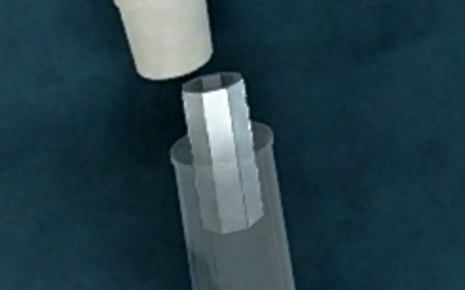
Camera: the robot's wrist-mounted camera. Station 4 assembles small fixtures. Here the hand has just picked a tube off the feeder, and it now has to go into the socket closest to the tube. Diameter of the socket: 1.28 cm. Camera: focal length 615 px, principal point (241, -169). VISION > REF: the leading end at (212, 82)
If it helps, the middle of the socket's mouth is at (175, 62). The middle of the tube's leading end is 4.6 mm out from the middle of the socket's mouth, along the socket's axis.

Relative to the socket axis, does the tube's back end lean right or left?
left
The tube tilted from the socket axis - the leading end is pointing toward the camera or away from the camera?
away
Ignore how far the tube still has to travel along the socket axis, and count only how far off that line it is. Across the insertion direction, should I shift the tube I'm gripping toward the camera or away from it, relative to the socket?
I should shift it away from the camera.
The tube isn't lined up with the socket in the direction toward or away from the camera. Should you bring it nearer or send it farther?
Farther
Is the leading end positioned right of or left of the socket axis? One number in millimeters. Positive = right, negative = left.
6.0
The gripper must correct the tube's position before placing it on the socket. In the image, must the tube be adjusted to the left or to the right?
To the left
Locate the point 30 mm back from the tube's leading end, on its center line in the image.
(237, 246)
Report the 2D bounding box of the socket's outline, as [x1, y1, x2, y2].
[142, 47, 208, 78]
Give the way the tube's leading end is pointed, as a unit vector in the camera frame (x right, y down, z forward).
[-0.16, -0.98, 0.10]
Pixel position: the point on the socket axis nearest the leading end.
(180, 85)
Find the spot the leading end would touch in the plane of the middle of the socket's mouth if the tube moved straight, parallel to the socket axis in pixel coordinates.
(207, 59)
